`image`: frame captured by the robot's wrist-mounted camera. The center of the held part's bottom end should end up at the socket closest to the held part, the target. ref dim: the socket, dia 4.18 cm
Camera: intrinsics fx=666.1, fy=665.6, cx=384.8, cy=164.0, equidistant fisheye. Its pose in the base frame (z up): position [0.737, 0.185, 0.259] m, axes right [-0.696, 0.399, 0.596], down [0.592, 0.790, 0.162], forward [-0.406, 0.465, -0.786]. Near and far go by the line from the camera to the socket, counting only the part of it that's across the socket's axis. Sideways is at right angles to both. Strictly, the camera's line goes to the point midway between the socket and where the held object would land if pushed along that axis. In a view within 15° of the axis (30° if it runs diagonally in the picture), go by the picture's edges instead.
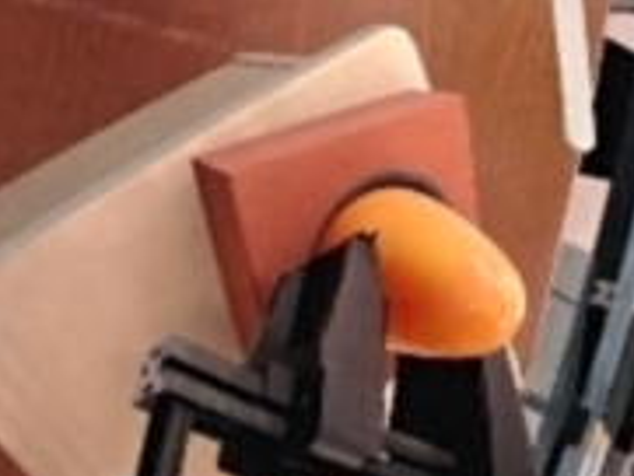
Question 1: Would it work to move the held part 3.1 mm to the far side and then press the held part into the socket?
Not yet. Swing the held part's tail end 9 degrees to the far side, pivoting on its leading end. Then make that move, and slide it straight in.
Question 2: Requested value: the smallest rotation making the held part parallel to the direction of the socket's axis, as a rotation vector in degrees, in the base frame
[-8, -4, 0]
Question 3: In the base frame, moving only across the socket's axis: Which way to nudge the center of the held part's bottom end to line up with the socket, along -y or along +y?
+y
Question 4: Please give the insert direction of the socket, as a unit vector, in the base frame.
[0.00, 0.00, -1.00]
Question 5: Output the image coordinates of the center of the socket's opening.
x=389, y=264
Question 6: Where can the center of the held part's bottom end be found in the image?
x=385, y=264
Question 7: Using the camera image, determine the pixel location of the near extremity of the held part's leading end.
x=323, y=235
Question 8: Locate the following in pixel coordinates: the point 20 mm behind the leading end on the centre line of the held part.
x=432, y=284
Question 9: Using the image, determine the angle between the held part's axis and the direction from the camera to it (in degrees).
32
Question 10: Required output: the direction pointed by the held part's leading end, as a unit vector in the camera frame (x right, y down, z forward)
[-0.49, -0.09, 0.87]
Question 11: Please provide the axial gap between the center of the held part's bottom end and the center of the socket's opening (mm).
2.2
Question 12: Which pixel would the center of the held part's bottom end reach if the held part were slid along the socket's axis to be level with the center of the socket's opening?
x=380, y=261
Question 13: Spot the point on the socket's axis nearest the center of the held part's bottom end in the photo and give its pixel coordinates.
x=395, y=267
